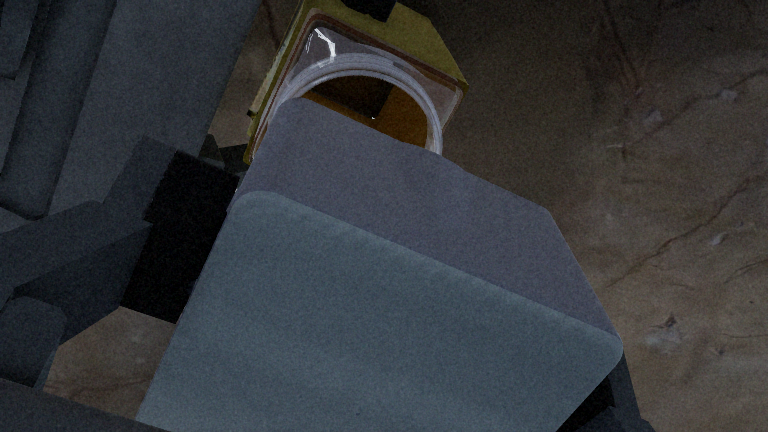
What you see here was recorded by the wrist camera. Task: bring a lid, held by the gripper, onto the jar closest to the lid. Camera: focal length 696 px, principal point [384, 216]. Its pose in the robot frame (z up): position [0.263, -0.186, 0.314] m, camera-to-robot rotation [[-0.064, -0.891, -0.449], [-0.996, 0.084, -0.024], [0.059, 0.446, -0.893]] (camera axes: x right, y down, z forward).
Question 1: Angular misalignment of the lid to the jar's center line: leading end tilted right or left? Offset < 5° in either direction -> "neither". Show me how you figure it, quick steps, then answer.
Leading end at [363, 267]
30 mm back along its center line: [358, 389]
If it were straight, that would be at [369, 375]
The difference has a component of 12.0 px left
At about 6.97 px/mm, that's 12.0 / 6.97 = 1.7 mm
Its tail end leans asin(1.7 / 30) = 3° that way, so its leading end points right
Answer: neither
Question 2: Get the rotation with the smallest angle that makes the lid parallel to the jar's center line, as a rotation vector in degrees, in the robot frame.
[3, 5, 0]
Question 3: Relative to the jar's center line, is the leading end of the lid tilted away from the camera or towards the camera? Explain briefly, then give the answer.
If it were straight, the lid would be seen about 31° from end-on
It's seen about 36° from end-on
Its tail end leans 36 - 31 = 5° away from the camera, so its leading end points towards the camera
Answer: Towards
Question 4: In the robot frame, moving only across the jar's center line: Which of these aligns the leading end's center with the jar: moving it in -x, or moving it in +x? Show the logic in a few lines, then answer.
Move right ≈ 0.1 mm, along [-0.02, -1.00, 0.00]
Move away from the camera ≈ 7.4 mm, along [-1.00, 0.02, 0.00]
x: 0.1 × -0.02 + 7.4 × -1.0 = -7.4 mm
Answer: -x
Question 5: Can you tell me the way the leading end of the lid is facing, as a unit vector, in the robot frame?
[0.08, -0.06, -0.99]
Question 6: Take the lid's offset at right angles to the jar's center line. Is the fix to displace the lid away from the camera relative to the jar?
Yes
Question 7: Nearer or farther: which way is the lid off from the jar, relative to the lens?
Nearer
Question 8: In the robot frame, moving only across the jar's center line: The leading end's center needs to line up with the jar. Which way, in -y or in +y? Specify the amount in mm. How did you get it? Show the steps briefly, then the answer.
Move right ≈ 0.1 mm, along [-0.02, -1.00, 0.00]
Move away from the camera ≈ 7.4 mm, along [-1.00, 0.02, 0.00]
y: 0.1 × -1.0 + 7.4 × 0.02 = 0.0 mm
Answer: 0.0 mm
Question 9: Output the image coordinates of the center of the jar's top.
[356, 154]
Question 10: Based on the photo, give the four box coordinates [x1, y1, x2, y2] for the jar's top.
[269, 70, 441, 230]
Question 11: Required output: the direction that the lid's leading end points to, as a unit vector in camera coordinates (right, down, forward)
[0.00, -0.52, 0.85]
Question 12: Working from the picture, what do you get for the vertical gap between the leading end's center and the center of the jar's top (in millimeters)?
74.7
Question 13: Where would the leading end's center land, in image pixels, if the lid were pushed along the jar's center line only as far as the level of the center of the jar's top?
[354, 129]
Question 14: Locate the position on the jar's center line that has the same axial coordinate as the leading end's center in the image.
[365, 301]
